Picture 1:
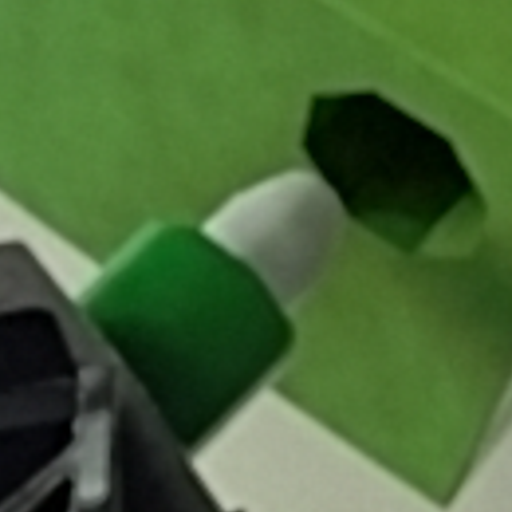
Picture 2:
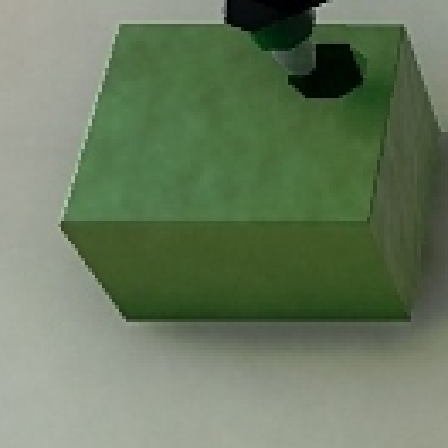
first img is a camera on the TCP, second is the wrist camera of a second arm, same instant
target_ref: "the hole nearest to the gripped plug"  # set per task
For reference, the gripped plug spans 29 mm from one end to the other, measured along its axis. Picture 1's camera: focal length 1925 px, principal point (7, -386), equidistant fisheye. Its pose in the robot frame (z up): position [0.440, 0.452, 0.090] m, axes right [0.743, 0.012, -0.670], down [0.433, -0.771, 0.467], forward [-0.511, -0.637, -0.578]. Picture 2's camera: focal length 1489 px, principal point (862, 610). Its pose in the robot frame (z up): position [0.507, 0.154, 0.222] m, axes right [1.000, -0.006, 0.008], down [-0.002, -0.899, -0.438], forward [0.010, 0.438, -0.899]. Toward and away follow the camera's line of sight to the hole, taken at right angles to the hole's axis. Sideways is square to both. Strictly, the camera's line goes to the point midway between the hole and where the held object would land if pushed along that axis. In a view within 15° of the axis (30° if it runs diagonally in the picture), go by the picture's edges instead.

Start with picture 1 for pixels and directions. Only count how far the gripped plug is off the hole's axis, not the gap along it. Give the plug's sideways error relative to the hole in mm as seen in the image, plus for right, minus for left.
-3 mm
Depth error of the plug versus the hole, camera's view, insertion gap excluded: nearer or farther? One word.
farther
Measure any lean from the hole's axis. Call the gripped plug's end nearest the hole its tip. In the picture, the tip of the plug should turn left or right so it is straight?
left
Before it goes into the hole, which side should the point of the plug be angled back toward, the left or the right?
It should be angled back toward the left.
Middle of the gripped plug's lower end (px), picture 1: (317, 198)
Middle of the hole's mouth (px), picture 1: (392, 177)
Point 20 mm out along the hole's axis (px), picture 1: (186, 400)
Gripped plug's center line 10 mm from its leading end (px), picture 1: (211, 304)
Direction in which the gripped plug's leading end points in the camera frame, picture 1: [0.70, -0.47, 0.54]
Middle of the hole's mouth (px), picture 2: (328, 70)
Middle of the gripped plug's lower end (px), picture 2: (302, 66)
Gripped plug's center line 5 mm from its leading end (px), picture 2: (291, 45)
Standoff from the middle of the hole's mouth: 3 mm
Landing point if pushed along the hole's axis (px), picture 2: (308, 79)
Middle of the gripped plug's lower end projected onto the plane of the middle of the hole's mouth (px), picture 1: (345, 168)
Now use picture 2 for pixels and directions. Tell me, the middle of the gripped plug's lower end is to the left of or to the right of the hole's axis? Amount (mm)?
Left, 4 mm
